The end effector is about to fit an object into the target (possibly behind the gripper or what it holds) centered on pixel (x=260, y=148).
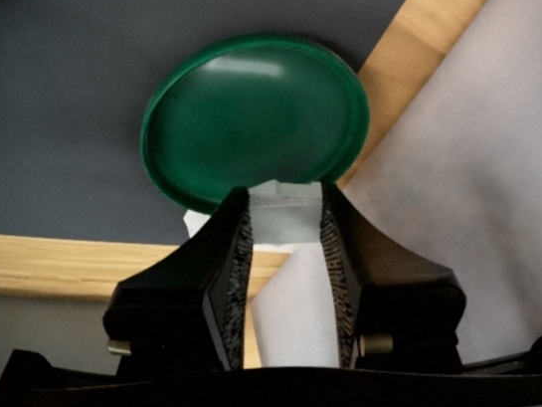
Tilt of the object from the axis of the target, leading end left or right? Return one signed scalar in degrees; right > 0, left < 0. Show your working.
Leading end at (284, 207)
10 mm back along its center line: (285, 227)
If it were straight, that would be at (290, 228)
The difference has a component of 5.4 px left
At about 2.77 px/mm, that's 5.4 / 2.77 = 1.9 mm
Its back end leans asin(1.9 / 10) = 11° that way, so its leading end points right
Final answer: 11

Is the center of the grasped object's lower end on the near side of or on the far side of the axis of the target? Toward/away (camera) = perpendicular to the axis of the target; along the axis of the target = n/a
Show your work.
Leading end at (284, 207), target at (260, 148)
Gap along the axis ≈ 16.8 mm
Pushed straight in, it lands at (274, 174)
Its miss has a component of 29.5 px to the far side
Scale that way ≈ 1.74 px/mm
Offset = 29.5 / 1.74 = 17.0 mm
Final answer: far side

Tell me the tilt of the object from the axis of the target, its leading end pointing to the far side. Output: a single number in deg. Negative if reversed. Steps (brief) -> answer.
Leading end at (284, 207)
10 mm back along its center line: (285, 227)
If it were straight, that would be at (290, 228)
The difference has a component of 1.9 px to the near side
At about 1.45 px/mm, that's 1.9 / 1.45 = 1.3 mm
Its back end leans asin(1.3 / 10) = 7° that way, so its leading end points to the far side
Final answer: 7
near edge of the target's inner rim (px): (231, 51)
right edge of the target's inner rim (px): (367, 118)
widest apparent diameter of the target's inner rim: 226 px
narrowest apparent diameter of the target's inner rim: 164 px
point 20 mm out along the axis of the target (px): (272, 188)
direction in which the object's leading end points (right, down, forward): [-0.01, -0.76, 0.64]
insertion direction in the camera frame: [-0.22, -0.80, 0.55]
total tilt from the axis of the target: 14°
